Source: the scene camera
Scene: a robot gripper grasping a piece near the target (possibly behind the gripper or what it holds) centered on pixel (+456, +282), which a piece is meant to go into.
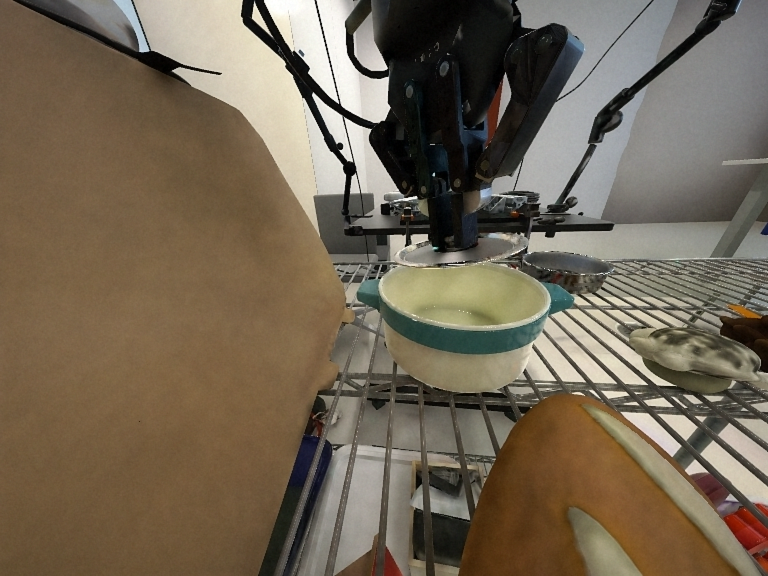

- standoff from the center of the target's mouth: 22.4 mm
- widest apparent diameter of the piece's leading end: 116 px
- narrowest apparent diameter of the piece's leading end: 28 px

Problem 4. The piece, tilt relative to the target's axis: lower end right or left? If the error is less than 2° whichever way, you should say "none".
right

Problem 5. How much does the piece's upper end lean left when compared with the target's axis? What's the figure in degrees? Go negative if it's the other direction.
9

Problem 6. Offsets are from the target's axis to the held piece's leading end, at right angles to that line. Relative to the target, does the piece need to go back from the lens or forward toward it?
Forward toward the lens, 9.2 mm.

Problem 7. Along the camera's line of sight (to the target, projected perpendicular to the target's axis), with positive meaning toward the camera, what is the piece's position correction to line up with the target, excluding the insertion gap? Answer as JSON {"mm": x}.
{"mm": 9.2}
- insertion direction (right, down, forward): [0.05, 0.90, 0.43]
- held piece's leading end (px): (454, 251)

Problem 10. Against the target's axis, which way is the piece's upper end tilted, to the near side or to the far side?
far side

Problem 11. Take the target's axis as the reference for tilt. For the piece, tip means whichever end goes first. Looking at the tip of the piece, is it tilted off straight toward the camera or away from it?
Toward
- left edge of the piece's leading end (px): (403, 257)
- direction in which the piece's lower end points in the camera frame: [0.19, 0.92, 0.35]

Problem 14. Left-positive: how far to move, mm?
-3.1 mm

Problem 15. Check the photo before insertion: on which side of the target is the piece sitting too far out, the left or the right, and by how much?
The left, 3.1 mm
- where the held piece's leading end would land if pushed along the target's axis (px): (452, 277)
